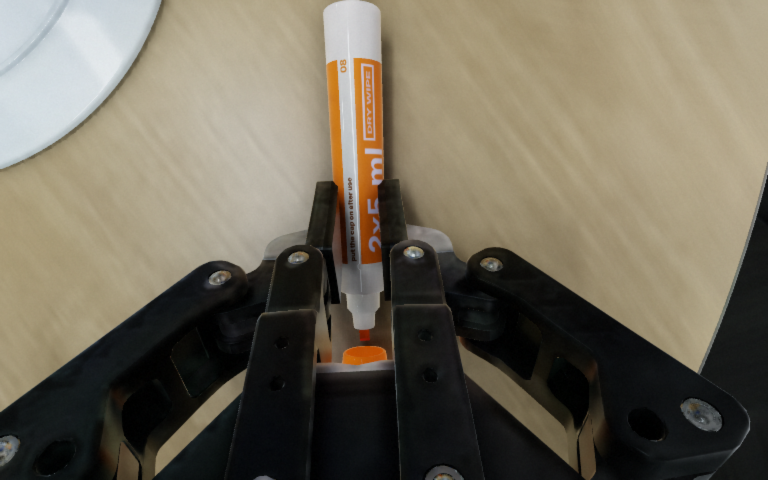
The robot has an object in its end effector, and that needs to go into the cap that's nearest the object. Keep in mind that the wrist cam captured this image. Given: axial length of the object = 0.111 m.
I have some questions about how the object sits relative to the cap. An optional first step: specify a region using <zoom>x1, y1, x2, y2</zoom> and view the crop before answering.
<zoom>300, 260, 420, 380</zoom>
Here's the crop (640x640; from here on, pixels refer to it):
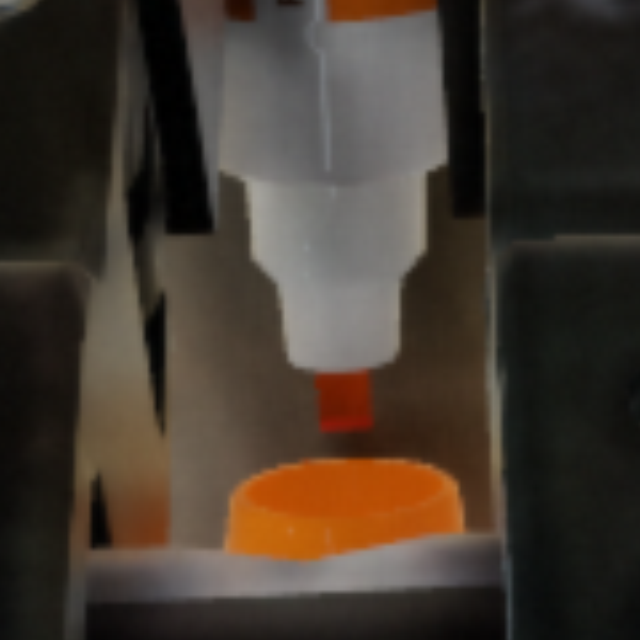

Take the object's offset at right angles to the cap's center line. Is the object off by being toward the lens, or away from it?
Away from the lens, 2 mm.

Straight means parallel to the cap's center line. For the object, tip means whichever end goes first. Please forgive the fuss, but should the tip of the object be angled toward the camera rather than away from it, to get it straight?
Yes

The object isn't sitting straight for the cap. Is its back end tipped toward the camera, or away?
Toward
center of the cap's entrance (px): (344, 488)
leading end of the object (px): (346, 437)
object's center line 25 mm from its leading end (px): (331, 66)
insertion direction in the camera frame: [0.03, 1.00, 0.03]
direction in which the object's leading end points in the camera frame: [0.03, 0.99, 0.11]
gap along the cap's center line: 3 mm
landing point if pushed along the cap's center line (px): (347, 479)
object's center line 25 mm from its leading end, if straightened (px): (333, 61)
